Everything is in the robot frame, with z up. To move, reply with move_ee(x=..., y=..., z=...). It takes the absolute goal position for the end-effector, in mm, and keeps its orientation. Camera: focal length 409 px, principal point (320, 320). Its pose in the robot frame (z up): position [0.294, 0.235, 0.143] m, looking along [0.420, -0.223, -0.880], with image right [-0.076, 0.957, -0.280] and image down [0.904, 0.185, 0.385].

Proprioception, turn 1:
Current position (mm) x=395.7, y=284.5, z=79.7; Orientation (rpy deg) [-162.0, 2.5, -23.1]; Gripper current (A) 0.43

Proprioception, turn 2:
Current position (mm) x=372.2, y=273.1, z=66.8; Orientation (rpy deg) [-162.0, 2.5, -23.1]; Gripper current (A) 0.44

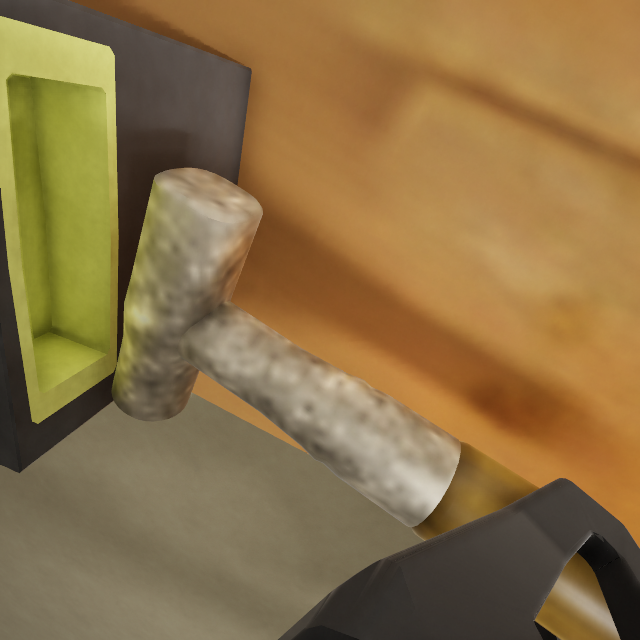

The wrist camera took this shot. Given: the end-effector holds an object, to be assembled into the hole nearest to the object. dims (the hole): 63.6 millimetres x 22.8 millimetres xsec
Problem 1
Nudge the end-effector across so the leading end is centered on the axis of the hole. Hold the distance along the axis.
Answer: move_ee(x=363.4, y=274.4, z=77.4)
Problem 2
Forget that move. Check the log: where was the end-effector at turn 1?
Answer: x=395.7, y=284.5, z=79.7
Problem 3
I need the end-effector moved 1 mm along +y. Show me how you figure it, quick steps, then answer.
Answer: Now at x=372.2, y=273.1, z=66.8
Move by x=0.0, y=1.0, z=0.0
x: 372.2 + 0.0 = 372.2
y: 273.1 + 1.0 = 274.1
z: 66.8 + 0.0 = 66.8
Answer: move_ee(x=372.2, y=274.1, z=66.8)
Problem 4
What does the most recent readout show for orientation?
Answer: [-162.0, 2.5, -23.1]
